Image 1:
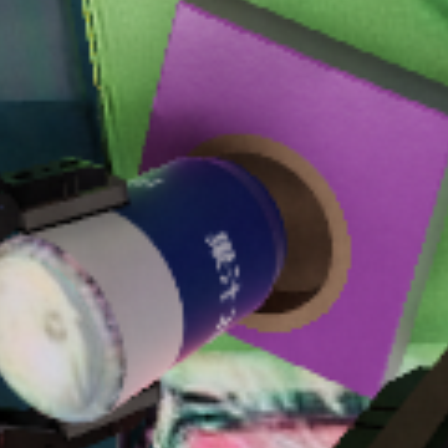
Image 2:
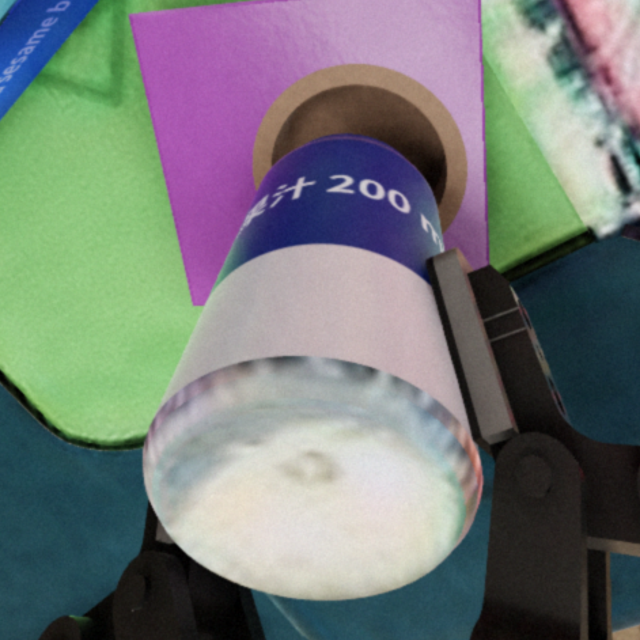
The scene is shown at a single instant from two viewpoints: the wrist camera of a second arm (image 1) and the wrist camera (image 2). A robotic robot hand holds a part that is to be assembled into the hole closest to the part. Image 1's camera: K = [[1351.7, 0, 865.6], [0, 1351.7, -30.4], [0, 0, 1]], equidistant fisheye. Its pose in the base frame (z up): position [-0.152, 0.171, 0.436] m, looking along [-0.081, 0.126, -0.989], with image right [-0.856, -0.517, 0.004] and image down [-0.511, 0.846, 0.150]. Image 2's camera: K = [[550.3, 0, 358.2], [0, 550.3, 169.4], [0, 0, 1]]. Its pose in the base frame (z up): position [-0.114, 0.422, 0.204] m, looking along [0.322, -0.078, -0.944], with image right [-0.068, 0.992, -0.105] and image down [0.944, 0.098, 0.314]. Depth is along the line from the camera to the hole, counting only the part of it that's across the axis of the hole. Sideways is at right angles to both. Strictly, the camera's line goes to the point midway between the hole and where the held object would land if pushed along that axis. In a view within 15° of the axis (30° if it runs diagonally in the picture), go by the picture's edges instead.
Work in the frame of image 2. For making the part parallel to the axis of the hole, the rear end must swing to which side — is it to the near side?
Yes

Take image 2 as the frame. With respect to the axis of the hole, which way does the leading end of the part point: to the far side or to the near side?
Near side

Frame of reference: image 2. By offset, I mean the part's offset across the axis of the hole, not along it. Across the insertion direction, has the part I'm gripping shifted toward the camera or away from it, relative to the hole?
It has shifted away from the camera.

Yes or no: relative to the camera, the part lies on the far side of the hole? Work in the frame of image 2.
Yes

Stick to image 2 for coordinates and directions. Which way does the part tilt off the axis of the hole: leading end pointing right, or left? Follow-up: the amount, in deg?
Left, 5 deg

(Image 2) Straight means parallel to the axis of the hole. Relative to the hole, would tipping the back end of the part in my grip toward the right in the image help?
No

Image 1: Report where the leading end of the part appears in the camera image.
(225, 228)

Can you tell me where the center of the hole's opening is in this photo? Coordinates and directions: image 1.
(254, 234)

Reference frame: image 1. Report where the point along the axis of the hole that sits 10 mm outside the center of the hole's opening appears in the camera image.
(242, 244)

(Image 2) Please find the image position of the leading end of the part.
(347, 204)

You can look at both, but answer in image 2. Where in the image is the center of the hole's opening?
(357, 172)

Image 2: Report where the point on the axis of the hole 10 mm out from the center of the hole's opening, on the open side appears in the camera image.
(354, 182)

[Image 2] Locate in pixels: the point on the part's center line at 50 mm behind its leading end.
(334, 306)

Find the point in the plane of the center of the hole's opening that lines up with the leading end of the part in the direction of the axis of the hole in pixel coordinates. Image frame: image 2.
(351, 193)

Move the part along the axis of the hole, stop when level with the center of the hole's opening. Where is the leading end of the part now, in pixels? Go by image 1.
(238, 219)
